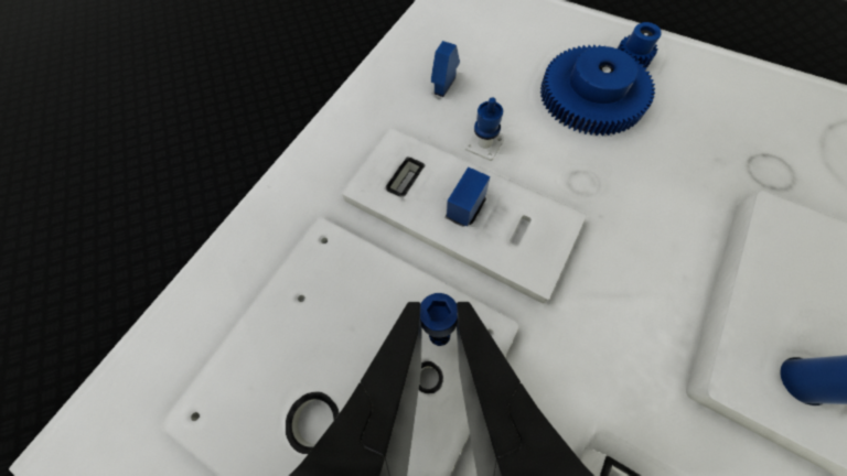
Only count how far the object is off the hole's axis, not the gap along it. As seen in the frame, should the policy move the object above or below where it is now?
Below

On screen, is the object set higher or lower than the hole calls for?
higher

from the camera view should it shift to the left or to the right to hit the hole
to the left

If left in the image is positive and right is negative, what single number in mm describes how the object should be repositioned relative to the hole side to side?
+5 mm

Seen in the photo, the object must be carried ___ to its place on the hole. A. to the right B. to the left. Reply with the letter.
B

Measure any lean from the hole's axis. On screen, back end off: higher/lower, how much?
Higher, 8°
